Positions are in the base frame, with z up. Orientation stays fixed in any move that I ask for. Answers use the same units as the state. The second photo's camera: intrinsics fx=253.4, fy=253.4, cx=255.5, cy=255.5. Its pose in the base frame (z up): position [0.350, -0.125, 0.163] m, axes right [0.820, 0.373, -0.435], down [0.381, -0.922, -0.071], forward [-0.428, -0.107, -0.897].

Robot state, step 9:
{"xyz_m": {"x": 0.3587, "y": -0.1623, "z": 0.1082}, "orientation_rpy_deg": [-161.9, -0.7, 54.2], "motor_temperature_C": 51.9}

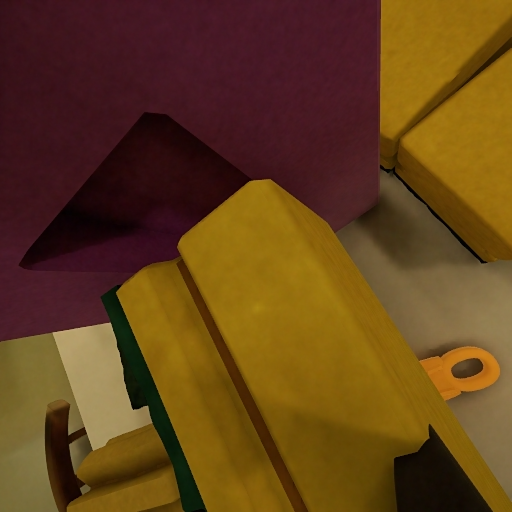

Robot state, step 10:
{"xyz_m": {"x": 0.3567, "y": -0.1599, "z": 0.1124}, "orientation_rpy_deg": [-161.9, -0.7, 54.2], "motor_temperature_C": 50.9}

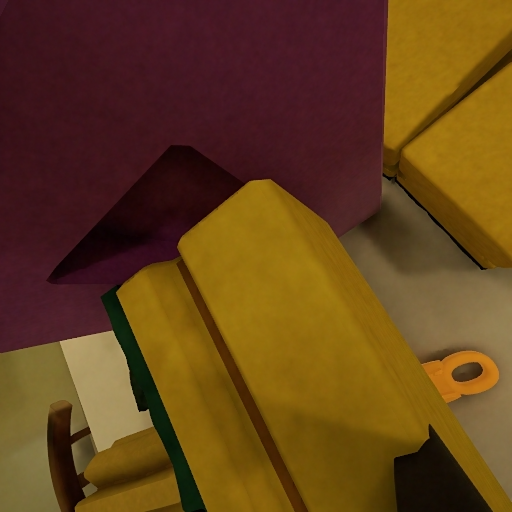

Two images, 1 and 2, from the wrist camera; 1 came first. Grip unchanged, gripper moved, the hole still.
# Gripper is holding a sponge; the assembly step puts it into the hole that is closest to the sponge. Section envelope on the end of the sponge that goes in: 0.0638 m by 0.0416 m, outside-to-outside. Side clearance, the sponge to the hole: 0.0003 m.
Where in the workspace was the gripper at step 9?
{"x": 0.3587, "y": -0.1623, "z": 0.1082}
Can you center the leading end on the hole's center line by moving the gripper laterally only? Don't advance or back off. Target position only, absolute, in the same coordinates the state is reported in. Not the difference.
{"x": 0.3522, "y": -0.1667, "z": 0.1155}
